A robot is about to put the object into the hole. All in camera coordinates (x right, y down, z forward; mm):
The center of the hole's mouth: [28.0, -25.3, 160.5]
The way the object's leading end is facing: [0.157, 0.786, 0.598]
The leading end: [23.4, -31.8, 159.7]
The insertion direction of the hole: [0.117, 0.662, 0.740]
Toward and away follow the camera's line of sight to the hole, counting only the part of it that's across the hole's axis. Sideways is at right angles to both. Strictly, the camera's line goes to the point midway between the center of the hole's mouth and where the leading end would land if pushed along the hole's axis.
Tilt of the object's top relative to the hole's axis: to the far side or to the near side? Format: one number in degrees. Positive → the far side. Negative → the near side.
10

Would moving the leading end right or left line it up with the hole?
right

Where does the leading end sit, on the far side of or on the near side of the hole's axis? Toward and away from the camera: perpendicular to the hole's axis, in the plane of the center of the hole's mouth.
far side

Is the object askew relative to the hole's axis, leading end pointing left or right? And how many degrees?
4° right
